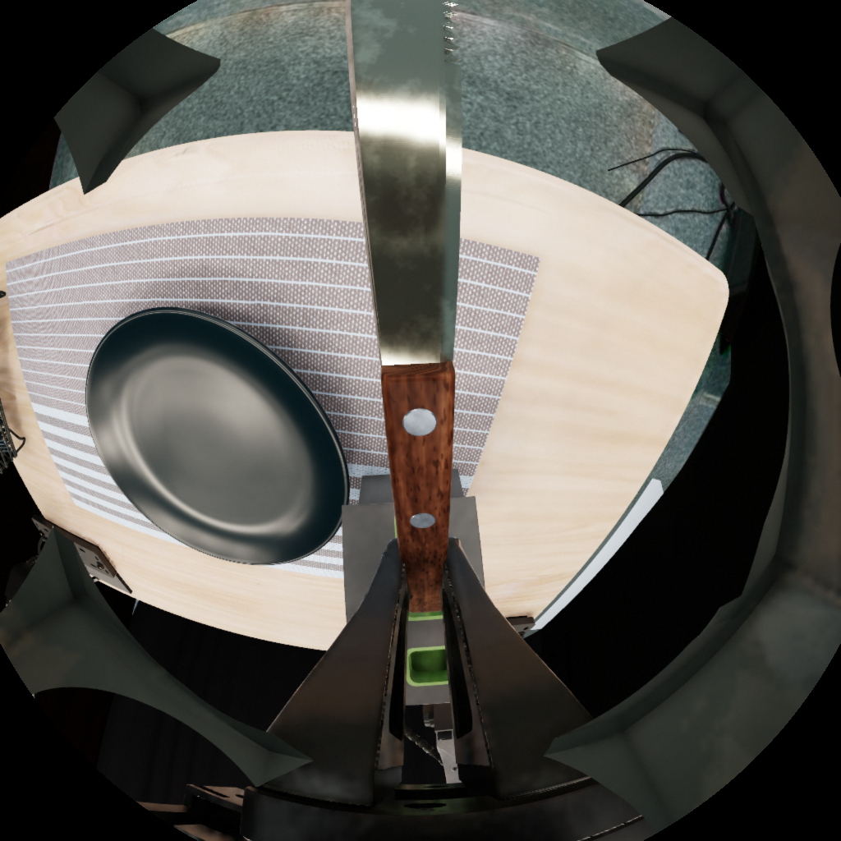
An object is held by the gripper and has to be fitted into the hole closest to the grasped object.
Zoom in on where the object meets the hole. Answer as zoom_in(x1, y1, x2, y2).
zoom_in(310, 520, 510, 720)
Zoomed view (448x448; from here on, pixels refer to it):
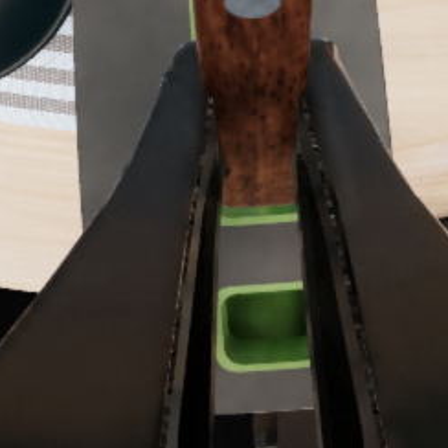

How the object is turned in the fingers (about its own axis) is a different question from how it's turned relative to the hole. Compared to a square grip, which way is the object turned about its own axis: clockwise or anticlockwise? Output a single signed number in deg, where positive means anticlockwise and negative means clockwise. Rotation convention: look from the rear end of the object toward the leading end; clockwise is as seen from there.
1

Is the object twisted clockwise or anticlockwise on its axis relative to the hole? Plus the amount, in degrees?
Clockwise, 1°

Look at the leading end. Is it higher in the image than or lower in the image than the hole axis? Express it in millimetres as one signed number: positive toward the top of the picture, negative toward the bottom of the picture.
2

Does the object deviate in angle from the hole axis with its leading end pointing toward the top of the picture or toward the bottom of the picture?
Down

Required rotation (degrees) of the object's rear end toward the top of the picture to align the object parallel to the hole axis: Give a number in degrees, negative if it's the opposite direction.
-28

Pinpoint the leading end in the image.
(257, 182)

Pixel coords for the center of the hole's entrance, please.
(259, 177)

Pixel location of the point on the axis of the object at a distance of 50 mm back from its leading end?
(253, 30)

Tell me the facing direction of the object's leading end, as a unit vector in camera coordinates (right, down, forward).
[0.02, 0.80, 0.60]

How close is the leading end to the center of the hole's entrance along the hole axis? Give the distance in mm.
Can't tell exactly when looking along the axis: roughly 12 to 29 mm. A side view would help.

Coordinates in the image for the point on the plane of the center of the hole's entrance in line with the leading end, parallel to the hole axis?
(258, 168)
